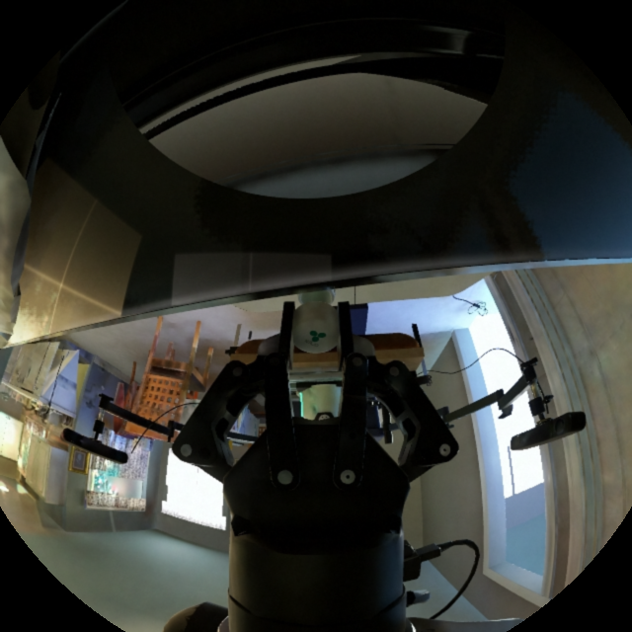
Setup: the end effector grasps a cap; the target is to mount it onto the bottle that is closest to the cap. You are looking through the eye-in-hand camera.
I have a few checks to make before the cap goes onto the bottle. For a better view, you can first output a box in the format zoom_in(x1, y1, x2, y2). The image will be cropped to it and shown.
zoom_in(270, 270, 370, 370)
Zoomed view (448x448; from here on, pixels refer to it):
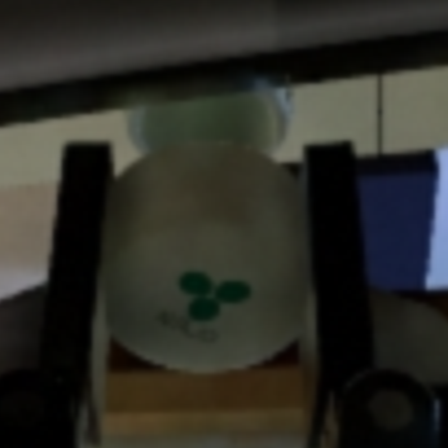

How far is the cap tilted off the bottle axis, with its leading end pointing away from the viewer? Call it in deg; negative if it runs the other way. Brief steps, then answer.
If it were straight, the cap would be seen about 56° from end-on
It's seen about 43° from end-on
Its back end leans 56 - 43 = 13° toward the viewer, so its leading end points away from the viewer
So: +13

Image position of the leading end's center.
[205, 216]

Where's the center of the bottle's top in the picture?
[207, 128]

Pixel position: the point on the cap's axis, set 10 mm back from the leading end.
[205, 266]

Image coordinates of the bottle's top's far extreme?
[207, 177]

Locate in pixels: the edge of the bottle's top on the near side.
[207, 74]

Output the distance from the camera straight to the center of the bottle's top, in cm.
17.3 cm

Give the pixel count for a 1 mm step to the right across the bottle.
6.6

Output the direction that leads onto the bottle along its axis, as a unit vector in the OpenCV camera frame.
[0.00, -0.82, 0.57]

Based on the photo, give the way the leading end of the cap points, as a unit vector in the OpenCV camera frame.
[-0.01, -0.67, 0.74]

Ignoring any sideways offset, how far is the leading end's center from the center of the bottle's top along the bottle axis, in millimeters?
16.4 mm

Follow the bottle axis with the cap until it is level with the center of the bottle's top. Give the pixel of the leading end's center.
[204, 127]

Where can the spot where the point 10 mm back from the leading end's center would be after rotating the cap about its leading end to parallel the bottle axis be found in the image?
[205, 276]

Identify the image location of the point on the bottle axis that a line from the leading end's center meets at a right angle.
[208, 218]

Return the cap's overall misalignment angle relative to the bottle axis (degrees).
13 degrees
